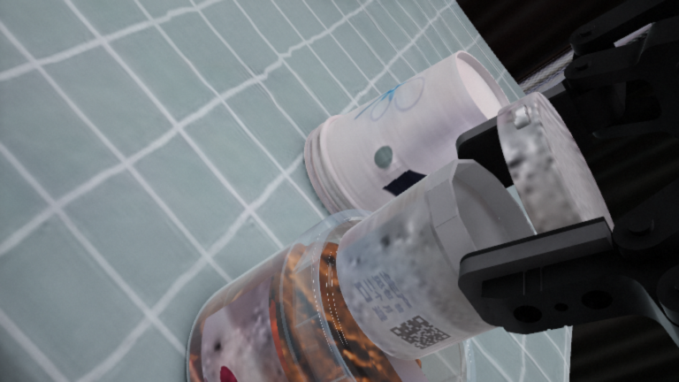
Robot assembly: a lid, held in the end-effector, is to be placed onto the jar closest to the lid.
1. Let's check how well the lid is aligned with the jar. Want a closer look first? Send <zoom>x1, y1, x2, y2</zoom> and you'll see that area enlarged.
<zoom>350, 50, 650, 350</zoom>
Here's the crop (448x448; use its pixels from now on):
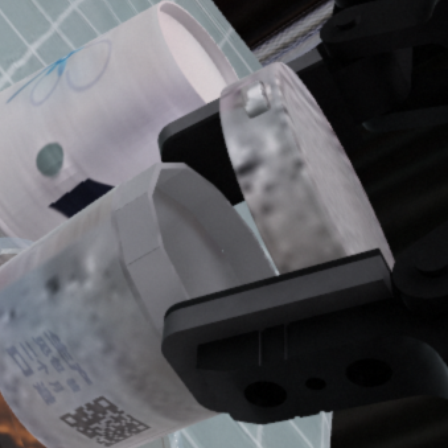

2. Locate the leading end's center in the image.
[289, 219]

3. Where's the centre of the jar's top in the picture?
[226, 267]

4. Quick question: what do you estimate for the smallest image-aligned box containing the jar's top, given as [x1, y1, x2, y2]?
[148, 161, 298, 384]

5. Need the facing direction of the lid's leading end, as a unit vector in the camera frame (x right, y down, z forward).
[-0.80, 0.40, 0.46]

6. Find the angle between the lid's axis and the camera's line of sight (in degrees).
79 degrees

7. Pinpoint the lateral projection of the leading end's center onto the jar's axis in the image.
[298, 228]

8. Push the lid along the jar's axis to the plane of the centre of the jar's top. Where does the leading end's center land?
[217, 258]

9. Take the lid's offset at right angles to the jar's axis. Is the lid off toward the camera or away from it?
toward

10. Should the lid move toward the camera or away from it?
away

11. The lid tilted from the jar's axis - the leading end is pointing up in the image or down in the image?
Up

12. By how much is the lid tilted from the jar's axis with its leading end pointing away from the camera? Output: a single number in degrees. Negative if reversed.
-6

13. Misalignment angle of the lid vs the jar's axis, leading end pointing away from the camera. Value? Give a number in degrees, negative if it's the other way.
-6
